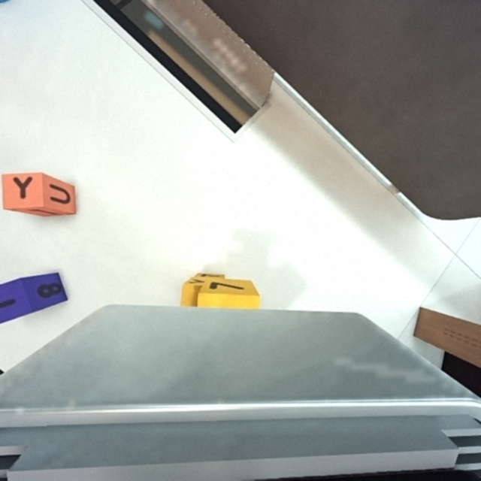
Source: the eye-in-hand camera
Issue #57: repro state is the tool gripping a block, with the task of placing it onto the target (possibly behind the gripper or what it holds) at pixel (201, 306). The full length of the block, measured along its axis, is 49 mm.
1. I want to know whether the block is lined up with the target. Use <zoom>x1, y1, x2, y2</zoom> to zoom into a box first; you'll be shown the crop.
<zoom>140, 200, 300, 360</zoom>
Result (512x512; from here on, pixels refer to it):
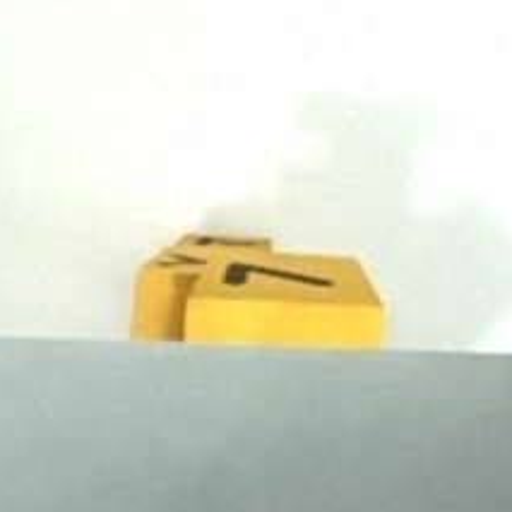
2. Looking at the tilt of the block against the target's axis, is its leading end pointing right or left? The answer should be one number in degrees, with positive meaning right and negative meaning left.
1
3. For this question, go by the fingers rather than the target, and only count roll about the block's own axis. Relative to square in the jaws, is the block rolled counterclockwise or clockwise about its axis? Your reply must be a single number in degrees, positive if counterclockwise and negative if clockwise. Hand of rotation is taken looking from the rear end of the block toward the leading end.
0
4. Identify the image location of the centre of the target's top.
(197, 341)
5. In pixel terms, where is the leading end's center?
(280, 324)
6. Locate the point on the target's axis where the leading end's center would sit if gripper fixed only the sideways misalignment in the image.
(189, 360)
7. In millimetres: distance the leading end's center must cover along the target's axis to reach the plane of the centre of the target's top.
17.3 mm
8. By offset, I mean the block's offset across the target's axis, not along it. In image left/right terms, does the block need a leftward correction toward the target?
Yes
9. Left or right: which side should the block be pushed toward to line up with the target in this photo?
left
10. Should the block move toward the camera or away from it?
away
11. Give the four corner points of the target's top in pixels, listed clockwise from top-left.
(136, 269), (270, 278), (257, 412), (121, 407)
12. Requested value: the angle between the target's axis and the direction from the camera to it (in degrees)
21°
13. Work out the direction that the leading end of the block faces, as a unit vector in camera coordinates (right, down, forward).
[-0.08, 0.00, 1.00]
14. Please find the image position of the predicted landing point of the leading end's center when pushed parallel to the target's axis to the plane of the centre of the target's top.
(280, 308)
